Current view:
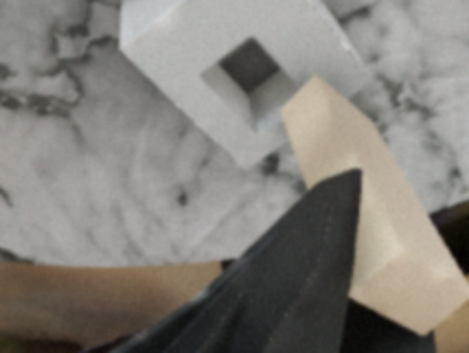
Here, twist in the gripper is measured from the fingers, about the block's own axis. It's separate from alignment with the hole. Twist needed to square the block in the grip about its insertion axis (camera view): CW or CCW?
CW

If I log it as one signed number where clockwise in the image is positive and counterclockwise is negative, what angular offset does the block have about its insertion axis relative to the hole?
-8.6°

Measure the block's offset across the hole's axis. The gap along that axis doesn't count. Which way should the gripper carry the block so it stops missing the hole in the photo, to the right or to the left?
It should carry it to the left.

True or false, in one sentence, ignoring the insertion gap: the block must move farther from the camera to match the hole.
False, it must not move farther from the camera.

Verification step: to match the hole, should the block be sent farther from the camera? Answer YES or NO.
NO

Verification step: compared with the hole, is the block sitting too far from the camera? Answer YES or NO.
YES

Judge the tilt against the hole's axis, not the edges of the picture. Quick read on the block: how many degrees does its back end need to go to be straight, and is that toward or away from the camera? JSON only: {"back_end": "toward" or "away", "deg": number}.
{"back_end": "away", "deg": 4.3}
